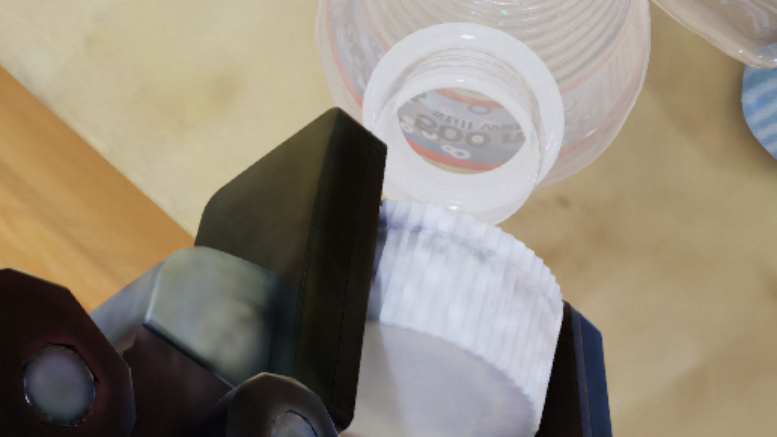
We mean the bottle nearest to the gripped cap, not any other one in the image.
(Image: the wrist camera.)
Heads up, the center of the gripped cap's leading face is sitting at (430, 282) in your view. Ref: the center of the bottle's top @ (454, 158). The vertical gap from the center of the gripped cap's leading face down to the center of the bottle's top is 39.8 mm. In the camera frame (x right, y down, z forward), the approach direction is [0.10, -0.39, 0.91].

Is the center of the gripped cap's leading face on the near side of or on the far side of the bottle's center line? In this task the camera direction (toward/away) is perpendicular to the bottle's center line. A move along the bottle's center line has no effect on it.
Near side
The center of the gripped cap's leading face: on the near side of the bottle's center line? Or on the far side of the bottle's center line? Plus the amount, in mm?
Near side, 3.4 mm
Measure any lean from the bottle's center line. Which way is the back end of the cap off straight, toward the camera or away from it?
Away from the camera, by 26°.
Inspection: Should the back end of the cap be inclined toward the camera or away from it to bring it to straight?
The back end should be inclined 26° toward the camera.
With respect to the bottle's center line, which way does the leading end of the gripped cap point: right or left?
Right
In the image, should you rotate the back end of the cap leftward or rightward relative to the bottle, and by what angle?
Rightward, 2°
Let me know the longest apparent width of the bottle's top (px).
170 px
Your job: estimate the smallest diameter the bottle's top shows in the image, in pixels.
153 px
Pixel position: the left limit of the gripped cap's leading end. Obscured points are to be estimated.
(300, 246)
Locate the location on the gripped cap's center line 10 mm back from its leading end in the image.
(408, 359)
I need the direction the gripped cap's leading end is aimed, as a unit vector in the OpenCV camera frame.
[0.21, -0.73, 0.65]
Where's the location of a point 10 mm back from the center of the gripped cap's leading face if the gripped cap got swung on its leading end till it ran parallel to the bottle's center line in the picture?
(418, 332)
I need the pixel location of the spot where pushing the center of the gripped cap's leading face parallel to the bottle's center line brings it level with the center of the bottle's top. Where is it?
(464, 138)
